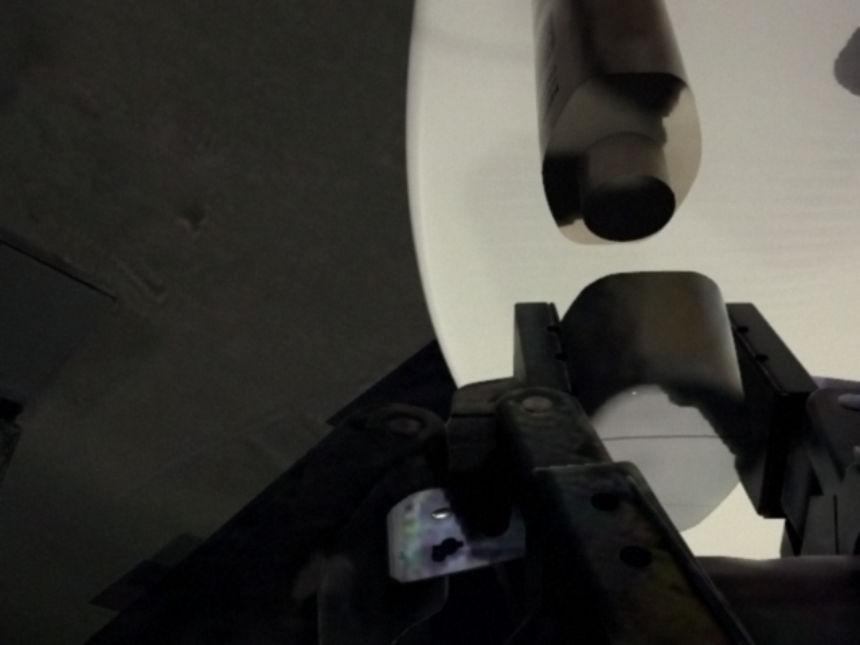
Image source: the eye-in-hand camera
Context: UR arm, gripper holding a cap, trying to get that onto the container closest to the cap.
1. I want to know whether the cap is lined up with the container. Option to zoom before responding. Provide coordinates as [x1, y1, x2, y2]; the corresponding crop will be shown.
[370, 60, 790, 480]
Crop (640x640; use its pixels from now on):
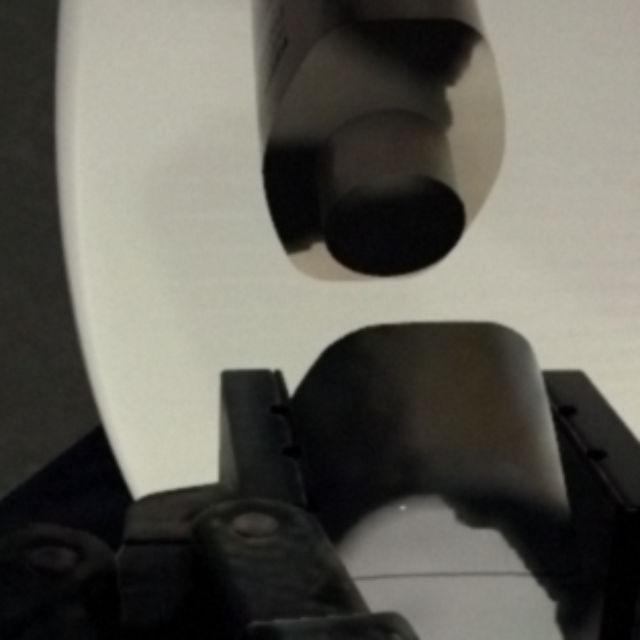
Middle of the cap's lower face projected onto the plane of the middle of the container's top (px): (373, 254)
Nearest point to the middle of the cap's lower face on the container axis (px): (431, 430)
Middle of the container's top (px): (395, 227)
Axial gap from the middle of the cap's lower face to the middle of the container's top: 33.2 mm
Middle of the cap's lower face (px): (405, 456)
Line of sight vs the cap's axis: 53°
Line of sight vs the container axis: 44°
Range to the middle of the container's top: 18.3 cm
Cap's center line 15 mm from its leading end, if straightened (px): (423, 566)
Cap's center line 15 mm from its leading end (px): (425, 565)
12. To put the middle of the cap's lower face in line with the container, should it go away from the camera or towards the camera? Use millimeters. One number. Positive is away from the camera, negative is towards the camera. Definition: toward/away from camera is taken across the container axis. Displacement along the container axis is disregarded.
-4.1
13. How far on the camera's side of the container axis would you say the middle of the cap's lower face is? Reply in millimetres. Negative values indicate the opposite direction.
-4.1
